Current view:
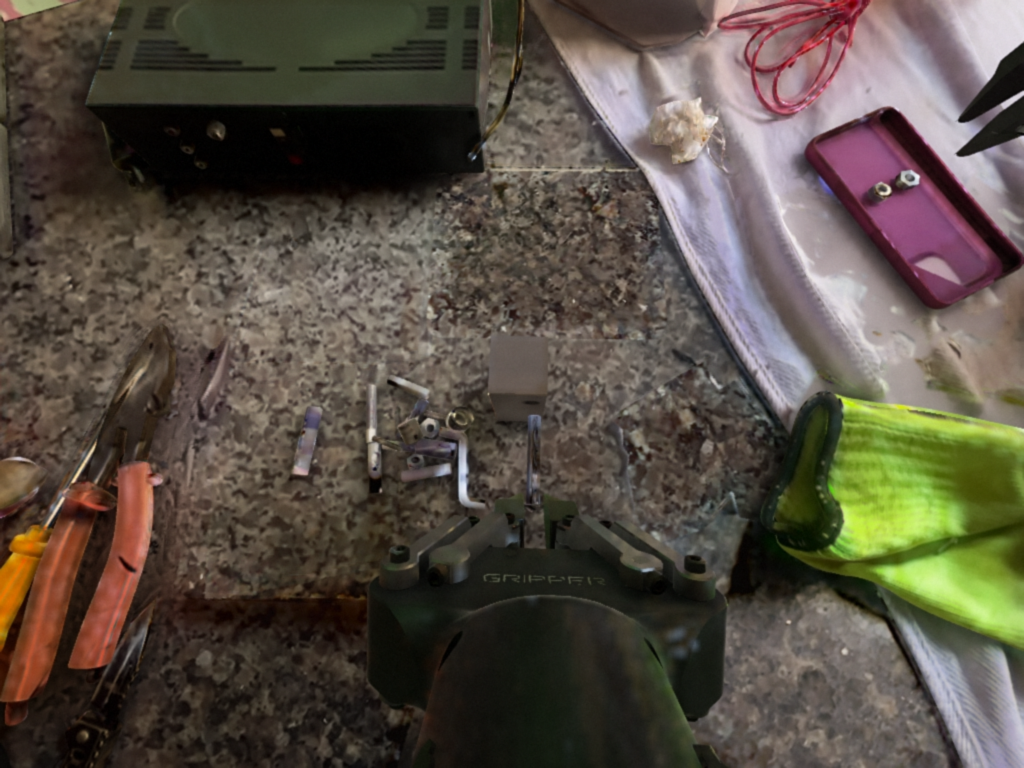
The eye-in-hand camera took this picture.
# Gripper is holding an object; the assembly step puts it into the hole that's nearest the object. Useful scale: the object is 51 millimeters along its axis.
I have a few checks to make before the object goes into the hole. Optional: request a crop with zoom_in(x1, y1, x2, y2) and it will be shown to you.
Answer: zoom_in(480, 380, 580, 480)
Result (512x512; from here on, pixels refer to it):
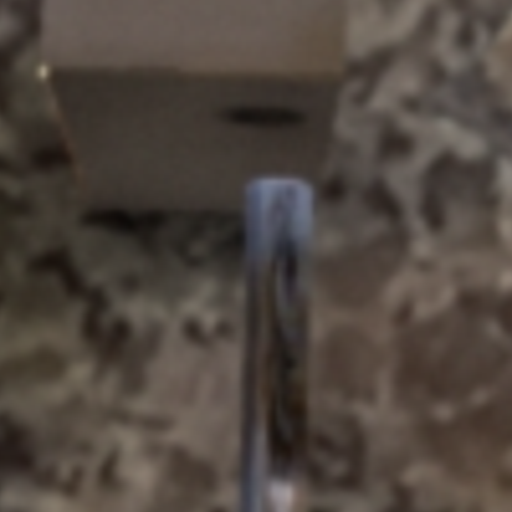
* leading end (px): [279, 184]
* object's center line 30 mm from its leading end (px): [274, 469]
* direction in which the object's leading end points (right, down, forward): [0.03, -0.97, 0.26]
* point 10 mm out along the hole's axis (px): [258, 209]
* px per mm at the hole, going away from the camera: 2.1
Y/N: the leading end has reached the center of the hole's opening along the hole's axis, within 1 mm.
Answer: no
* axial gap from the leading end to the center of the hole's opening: 6.8 mm
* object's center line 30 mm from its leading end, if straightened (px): [272, 469]
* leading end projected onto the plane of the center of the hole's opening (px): [281, 122]
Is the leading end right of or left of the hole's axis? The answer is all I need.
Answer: right
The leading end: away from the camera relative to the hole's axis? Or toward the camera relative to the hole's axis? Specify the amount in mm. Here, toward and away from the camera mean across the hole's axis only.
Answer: Hard to tell from this view: somewhere between 4.0 mm toward and 7.0 mm away. I'd look again from closer, or from another side.
